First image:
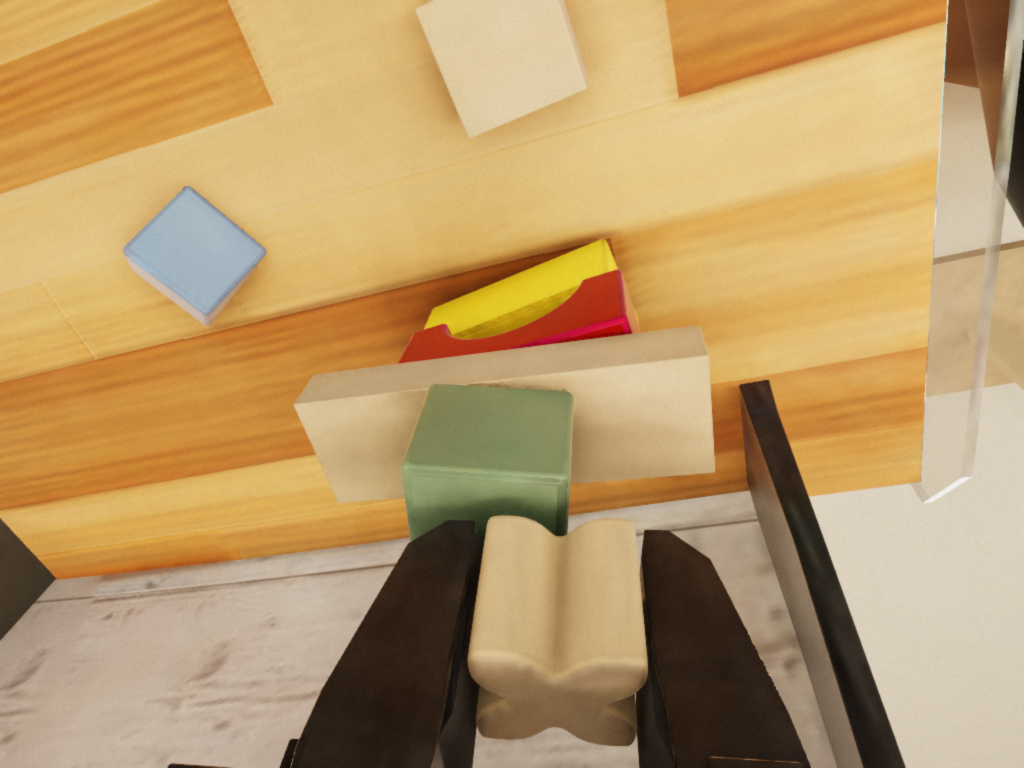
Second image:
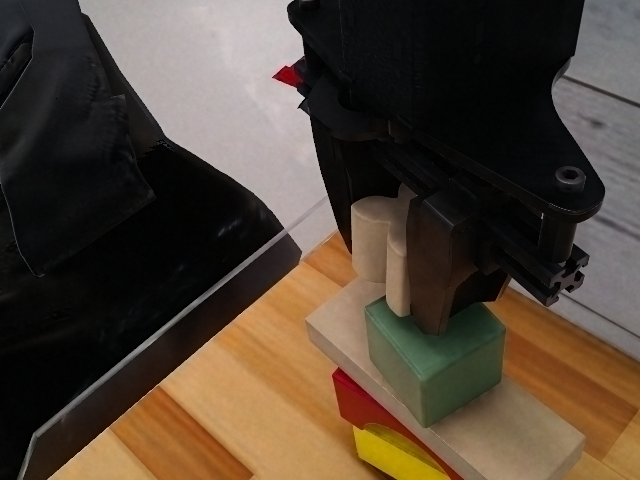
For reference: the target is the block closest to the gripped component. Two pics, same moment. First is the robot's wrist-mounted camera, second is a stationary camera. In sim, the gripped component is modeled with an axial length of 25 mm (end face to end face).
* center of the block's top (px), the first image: [486, 537]
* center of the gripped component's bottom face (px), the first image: [559, 560]
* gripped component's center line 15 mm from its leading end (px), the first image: [557, 640]
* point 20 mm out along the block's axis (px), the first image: [468, 633]
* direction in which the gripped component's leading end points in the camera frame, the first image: [0.08, -0.60, 0.79]
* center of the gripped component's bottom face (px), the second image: [409, 275]
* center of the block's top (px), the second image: [433, 315]
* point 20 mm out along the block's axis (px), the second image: [433, 269]
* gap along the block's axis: 3.0 mm
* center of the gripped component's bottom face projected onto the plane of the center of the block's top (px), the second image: [409, 282]
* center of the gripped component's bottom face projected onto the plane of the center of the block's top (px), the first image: [560, 547]

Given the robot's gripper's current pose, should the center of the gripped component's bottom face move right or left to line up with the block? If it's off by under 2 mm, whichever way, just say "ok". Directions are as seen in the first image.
left

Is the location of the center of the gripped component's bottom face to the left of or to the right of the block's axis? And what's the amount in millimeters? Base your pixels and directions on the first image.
right, 13.4 mm

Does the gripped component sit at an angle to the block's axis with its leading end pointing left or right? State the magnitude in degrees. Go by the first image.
left, 1°

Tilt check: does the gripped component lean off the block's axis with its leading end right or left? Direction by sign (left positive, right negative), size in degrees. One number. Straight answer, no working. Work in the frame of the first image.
1

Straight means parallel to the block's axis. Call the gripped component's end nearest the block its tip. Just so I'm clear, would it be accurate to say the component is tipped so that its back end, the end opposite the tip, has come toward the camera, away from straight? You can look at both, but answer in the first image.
No

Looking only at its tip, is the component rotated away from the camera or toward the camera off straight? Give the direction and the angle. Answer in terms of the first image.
Toward the camera, 5°

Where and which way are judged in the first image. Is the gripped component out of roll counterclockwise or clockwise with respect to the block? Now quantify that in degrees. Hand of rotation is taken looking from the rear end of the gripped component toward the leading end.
counterclockwise, 1°

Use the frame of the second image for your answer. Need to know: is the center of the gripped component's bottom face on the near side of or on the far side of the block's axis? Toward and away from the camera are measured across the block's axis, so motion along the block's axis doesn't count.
far side

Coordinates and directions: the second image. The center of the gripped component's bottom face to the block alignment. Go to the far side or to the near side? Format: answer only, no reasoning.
near side
